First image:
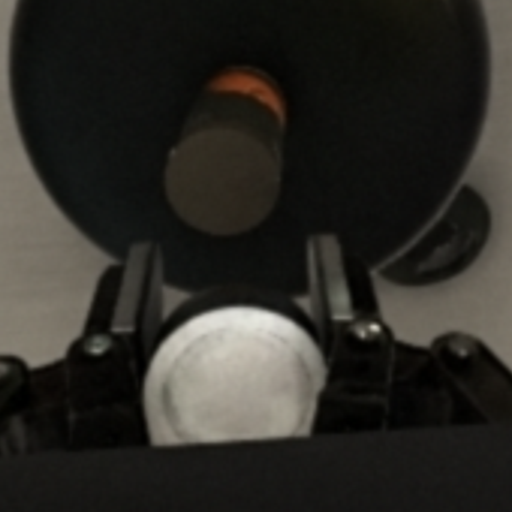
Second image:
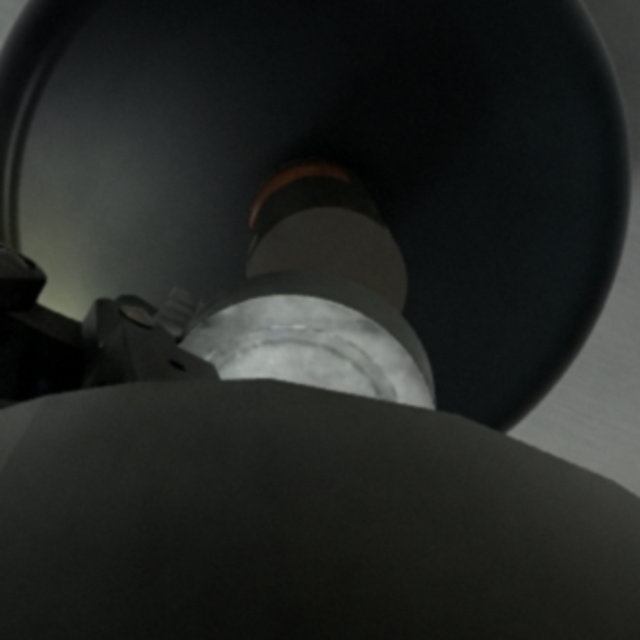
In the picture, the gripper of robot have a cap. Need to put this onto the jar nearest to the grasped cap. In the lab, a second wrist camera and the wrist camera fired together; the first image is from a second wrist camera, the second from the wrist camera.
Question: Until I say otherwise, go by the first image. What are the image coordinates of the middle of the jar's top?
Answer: [222, 182]

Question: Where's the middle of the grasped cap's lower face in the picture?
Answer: [237, 365]

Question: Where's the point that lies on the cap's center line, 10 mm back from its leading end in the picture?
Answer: [237, 388]

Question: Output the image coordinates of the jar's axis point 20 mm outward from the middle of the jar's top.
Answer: [216, 206]

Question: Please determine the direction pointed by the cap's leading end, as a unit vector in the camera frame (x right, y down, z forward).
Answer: [-0.09, -0.21, 0.97]

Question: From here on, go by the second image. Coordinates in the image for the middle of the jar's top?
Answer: [326, 286]

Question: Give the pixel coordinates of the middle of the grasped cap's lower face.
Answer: [299, 396]

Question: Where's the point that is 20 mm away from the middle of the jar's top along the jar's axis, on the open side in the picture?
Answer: [330, 309]

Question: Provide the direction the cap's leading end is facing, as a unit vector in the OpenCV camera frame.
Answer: [0.15, -0.28, 0.95]

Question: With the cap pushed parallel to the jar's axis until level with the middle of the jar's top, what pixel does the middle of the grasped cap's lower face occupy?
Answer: [290, 246]

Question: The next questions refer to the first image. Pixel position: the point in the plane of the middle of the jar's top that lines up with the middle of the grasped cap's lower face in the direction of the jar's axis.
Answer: [259, 194]

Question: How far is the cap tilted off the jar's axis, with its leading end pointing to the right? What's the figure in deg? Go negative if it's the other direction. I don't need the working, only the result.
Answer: -3

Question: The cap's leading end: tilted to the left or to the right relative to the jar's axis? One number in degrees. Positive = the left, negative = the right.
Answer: +3

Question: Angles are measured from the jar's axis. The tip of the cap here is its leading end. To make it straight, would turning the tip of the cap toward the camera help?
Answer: Yes

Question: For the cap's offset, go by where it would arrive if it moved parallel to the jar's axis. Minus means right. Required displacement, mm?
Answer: 13.4 mm

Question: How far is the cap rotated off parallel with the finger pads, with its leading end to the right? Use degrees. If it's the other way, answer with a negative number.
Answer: -1

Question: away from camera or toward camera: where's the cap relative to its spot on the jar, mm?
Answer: away from camera, 1.8 mm

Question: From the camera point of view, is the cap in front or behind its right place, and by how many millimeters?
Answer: Behind, 1.8 mm
